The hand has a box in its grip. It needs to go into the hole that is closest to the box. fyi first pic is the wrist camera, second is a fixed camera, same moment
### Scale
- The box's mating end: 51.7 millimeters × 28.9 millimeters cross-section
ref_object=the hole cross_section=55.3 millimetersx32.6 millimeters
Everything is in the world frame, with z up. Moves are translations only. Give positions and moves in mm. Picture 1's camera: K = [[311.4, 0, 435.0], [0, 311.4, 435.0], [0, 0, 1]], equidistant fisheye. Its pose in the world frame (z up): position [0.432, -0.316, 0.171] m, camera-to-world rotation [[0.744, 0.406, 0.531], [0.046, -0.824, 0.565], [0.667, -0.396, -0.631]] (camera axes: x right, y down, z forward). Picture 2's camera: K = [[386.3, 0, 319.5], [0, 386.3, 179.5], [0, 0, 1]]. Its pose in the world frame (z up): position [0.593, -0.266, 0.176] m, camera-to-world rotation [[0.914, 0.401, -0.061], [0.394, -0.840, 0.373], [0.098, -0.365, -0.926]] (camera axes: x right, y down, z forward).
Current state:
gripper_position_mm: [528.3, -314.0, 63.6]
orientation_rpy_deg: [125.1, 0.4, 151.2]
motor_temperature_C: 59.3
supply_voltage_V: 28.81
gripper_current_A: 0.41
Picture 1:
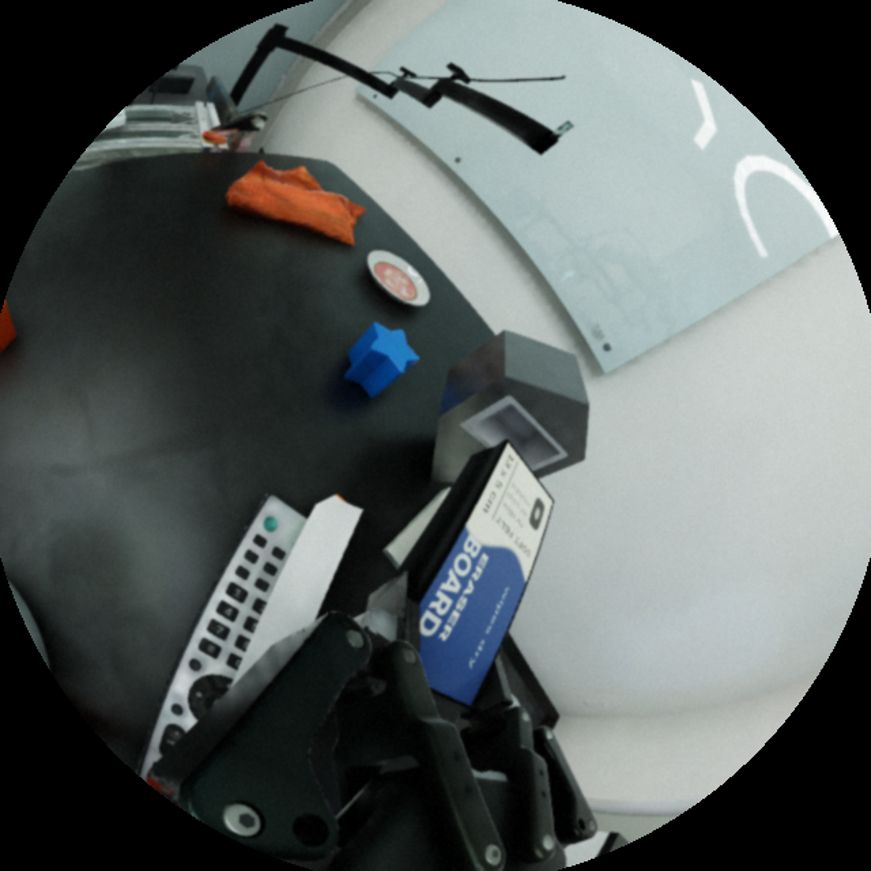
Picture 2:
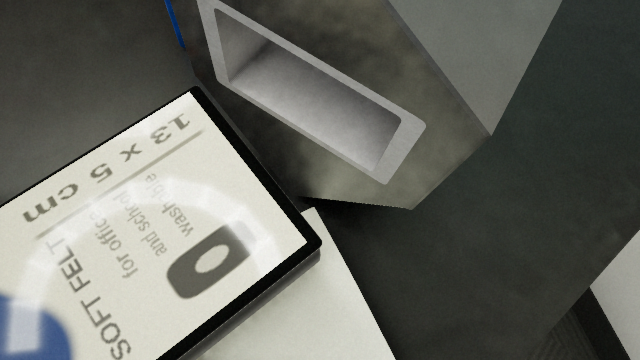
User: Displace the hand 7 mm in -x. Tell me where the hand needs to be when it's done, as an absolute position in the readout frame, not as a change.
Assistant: [521.3, -314.0, 63.6]
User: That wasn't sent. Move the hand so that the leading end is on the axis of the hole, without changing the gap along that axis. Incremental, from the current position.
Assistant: [-4.0, 0.7, 5.1]
